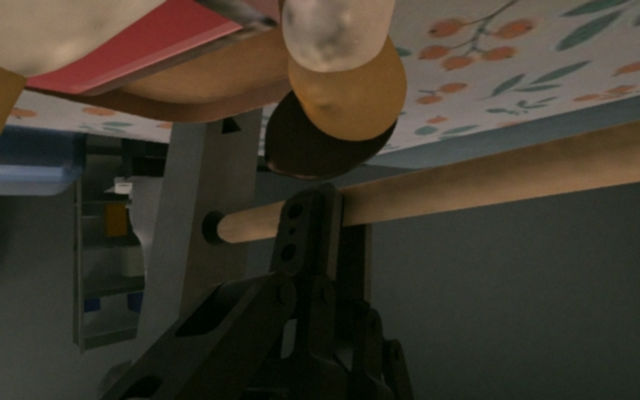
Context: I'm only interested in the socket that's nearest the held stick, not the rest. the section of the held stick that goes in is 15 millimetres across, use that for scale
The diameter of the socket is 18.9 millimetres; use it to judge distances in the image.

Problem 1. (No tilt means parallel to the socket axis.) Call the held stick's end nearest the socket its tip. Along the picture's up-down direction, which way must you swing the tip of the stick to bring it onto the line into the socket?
Upward
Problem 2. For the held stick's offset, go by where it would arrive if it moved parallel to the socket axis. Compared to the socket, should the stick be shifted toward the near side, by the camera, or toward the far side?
Toward the far side, 4.3 mm.
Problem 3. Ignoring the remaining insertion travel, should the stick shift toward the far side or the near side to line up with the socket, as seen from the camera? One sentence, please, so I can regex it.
It should shift toward the far side.
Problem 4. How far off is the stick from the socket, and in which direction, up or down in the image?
1.2 mm down
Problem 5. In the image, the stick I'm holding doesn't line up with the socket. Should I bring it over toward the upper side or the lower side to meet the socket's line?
upper
